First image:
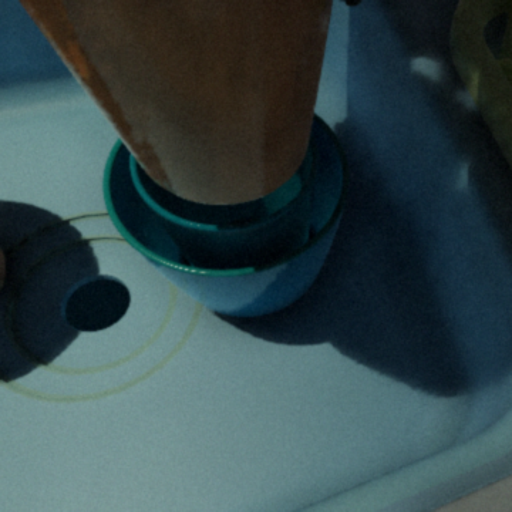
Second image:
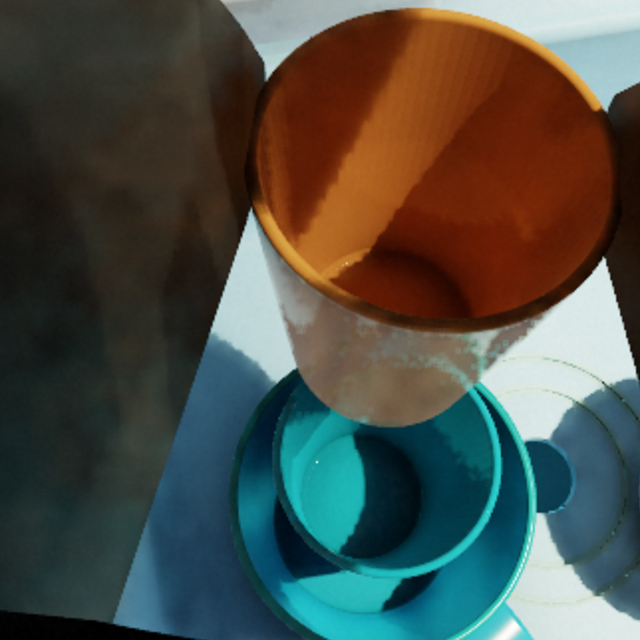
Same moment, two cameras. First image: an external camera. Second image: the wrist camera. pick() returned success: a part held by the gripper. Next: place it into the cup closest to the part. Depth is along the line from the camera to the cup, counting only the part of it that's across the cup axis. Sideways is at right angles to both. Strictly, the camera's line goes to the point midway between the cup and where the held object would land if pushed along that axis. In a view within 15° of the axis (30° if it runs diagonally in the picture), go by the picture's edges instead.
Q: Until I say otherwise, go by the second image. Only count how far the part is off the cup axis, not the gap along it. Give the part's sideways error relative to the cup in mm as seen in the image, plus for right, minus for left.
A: -3 mm
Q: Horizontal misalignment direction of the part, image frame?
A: left
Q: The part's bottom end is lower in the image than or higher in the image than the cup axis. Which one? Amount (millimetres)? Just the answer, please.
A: higher, 14 mm
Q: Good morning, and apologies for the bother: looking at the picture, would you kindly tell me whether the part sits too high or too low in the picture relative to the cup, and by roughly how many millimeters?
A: Too high, by 14 mm
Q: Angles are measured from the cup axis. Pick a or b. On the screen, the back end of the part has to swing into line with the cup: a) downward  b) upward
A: a
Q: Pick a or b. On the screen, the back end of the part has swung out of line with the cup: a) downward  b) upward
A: b
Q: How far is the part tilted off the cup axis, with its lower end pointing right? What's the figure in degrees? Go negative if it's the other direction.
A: 1.1
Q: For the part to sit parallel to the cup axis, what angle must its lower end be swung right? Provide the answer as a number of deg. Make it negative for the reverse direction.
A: -1.1
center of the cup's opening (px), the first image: x=227, y=154
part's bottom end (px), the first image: x=224, y=136
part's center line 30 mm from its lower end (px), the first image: x=194, y=7
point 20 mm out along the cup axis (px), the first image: x=211, y=91
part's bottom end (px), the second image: x=385, y=335
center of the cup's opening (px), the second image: x=388, y=455
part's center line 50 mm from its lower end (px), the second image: x=432, y=165
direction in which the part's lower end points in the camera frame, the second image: [-0.07, 0.47, 0.88]
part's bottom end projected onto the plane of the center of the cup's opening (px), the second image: x=369, y=375
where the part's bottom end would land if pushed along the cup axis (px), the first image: x=241, y=206
